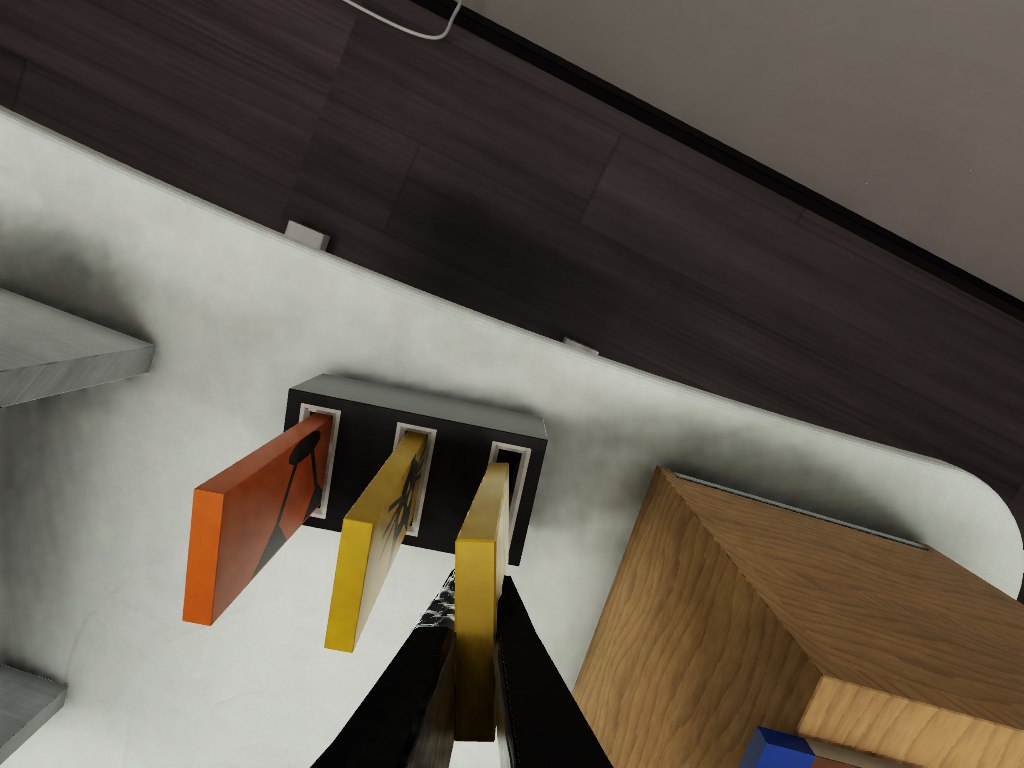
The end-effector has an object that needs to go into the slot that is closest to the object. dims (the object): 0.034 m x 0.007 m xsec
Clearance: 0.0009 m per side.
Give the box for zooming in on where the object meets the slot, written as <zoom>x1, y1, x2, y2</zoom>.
<zoom>190, 248, 710, 768</zoom>
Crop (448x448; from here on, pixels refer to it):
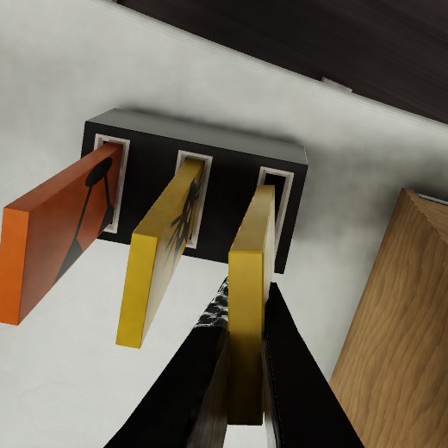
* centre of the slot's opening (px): [267, 216]
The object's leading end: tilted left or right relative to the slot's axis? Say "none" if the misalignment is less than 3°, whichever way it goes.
none
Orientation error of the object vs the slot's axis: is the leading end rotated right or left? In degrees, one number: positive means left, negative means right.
-1.4
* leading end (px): [266, 226]
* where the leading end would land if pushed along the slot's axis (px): [266, 220]
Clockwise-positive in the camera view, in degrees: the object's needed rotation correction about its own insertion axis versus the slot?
11.3°
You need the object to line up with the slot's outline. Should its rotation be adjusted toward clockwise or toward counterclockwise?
It should be adjusted toward clockwise.
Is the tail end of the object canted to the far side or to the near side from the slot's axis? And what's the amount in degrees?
11.5° to the near side
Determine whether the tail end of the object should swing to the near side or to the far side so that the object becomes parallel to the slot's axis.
far side
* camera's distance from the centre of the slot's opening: 18.8 cm
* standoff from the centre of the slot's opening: 6.1 mm
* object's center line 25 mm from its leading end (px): [262, 243]
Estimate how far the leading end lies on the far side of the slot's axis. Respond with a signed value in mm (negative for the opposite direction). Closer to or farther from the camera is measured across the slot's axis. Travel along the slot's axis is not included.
2.0
